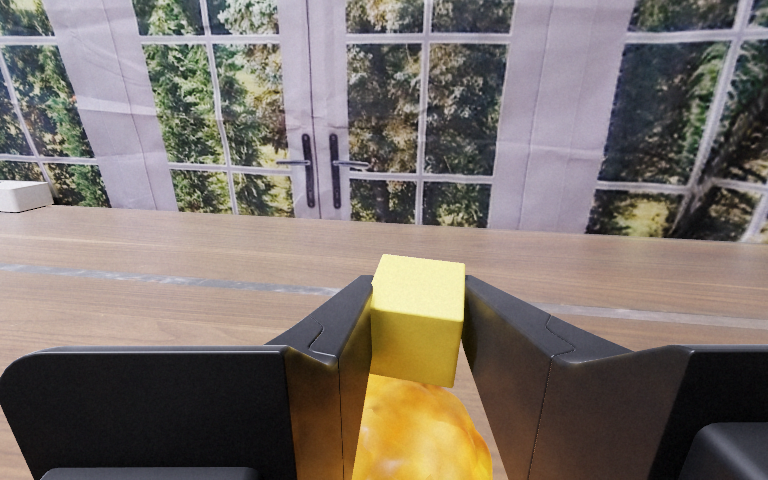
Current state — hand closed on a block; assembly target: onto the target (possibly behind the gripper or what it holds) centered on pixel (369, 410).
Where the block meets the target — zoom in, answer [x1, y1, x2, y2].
[250, 230, 500, 480]
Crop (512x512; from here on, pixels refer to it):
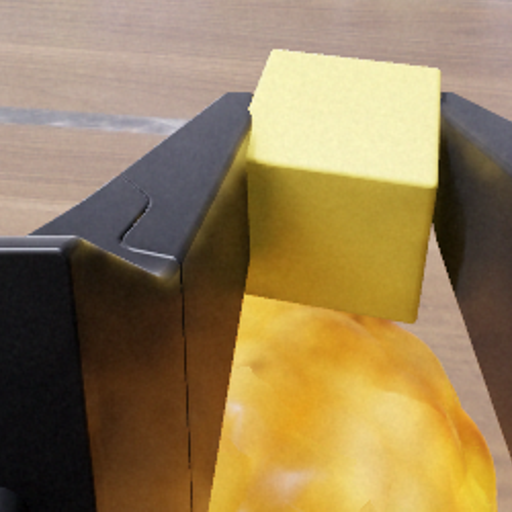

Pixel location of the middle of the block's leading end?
x=335, y=242

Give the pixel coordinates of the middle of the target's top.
x=244, y=369

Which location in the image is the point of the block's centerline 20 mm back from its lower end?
x=342, y=135

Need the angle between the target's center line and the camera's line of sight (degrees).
46 degrees

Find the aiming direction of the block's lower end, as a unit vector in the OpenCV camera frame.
[-0.01, 0.86, 0.50]

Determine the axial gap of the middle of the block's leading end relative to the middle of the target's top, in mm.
11 mm

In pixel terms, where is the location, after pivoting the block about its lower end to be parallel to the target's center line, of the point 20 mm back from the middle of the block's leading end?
x=340, y=119

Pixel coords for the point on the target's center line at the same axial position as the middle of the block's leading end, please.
x=244, y=301

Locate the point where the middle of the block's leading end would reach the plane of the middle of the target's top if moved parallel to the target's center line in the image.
x=332, y=304

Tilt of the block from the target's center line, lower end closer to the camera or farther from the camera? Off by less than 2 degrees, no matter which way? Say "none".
Farther

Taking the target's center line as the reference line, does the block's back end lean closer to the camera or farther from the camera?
Closer

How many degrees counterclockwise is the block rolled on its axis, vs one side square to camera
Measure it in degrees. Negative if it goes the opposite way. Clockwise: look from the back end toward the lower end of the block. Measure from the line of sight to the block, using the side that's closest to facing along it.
-5

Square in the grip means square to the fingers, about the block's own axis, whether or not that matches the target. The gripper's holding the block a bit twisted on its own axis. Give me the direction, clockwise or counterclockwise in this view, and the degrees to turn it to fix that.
Counterclockwise, 12°

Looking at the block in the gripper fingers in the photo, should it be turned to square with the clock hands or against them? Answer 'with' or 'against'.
against

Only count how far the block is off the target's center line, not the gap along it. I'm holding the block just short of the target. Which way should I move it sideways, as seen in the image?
Left.

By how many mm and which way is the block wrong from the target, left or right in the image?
12 mm right

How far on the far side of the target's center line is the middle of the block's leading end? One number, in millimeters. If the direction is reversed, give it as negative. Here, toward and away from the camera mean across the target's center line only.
13

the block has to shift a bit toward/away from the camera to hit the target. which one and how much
toward, 13 mm

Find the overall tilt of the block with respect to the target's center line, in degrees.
11 degrees
